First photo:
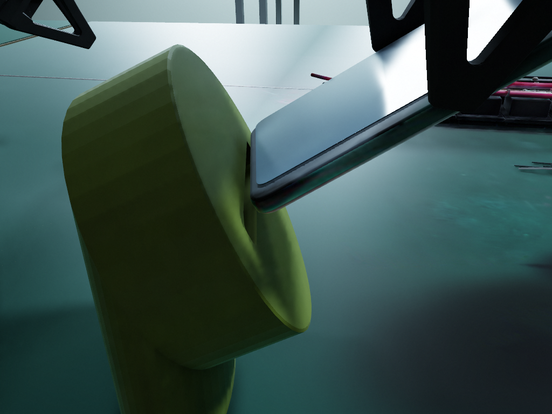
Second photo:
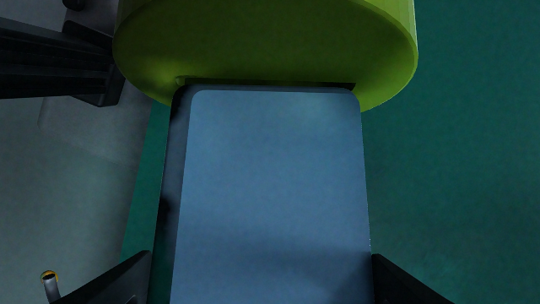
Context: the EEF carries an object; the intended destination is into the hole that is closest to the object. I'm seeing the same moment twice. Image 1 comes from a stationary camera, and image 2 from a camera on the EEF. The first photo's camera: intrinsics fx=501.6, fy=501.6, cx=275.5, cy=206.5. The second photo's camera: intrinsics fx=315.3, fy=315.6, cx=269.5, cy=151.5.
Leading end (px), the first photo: (253, 168)
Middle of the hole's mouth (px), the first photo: (251, 186)
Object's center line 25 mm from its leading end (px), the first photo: (306, 138)
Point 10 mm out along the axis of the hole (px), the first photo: (272, 176)
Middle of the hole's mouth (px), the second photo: (265, 85)
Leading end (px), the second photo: (265, 87)
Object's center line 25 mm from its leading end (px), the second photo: (264, 143)
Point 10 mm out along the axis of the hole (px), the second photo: (264, 106)
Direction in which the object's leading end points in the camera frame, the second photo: [0.02, -0.95, 0.31]
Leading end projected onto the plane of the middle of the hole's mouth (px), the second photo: (266, 78)
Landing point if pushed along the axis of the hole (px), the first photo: (243, 172)
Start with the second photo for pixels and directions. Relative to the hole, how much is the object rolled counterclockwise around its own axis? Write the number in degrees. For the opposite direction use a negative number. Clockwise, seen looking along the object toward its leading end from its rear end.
0
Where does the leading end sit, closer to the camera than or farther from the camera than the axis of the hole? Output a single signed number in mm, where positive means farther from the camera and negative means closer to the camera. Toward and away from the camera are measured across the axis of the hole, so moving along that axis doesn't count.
-6.6
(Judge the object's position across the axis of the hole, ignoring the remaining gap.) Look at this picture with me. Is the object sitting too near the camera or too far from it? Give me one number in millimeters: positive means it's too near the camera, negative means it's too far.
+6.6 mm
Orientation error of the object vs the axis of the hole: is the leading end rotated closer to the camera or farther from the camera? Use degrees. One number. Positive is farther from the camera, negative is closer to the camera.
+5
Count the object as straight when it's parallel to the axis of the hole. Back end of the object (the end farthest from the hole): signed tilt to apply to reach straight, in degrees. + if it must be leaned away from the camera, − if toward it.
5°
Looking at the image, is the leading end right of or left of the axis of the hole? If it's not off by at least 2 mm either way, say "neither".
neither
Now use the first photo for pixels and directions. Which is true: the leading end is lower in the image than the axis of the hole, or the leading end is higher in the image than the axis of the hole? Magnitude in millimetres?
6.2 mm higher
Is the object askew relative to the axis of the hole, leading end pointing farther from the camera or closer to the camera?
Farther
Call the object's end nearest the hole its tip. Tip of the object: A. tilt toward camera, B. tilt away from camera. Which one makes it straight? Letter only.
A
